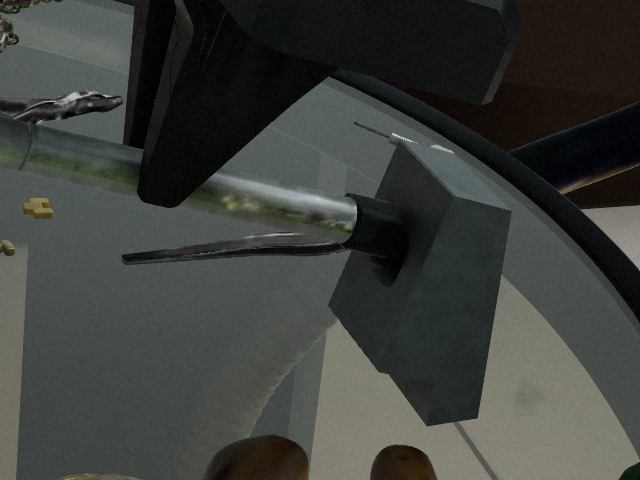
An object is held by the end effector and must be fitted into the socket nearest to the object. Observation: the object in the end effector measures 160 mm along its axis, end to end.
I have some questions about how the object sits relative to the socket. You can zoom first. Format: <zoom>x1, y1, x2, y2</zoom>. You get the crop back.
<zoom>210, 120, 440, 350</zoom>
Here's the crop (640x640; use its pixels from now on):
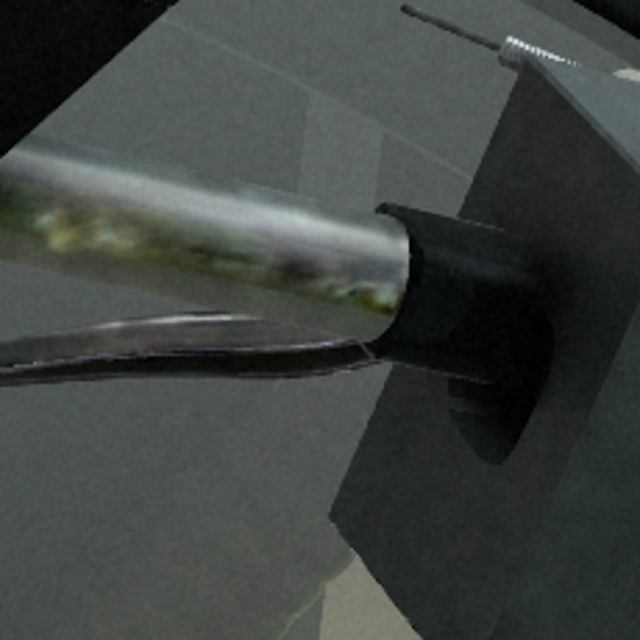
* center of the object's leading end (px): [502, 307]
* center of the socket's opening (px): [500, 370]
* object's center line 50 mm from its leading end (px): [57, 206]
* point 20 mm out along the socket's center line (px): [328, 328]
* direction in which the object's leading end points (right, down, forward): [0.87, 0.19, 0.46]
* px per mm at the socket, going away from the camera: 5.0
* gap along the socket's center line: 2.4 mm
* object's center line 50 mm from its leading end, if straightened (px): [61, 197]
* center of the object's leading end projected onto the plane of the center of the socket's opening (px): [523, 312]
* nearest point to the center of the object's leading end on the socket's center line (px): [480, 365]
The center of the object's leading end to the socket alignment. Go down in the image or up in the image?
down
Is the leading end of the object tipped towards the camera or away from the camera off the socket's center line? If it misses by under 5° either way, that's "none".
none
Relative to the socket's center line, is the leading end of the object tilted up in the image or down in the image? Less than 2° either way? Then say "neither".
neither
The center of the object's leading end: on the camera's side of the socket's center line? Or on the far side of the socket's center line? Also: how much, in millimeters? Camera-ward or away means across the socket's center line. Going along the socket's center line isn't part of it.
camera's side, 1.7 mm
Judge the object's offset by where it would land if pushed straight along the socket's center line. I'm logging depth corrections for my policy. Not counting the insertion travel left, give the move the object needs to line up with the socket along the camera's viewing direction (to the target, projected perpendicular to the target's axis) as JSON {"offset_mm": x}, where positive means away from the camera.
{"offset_mm": 1.7}
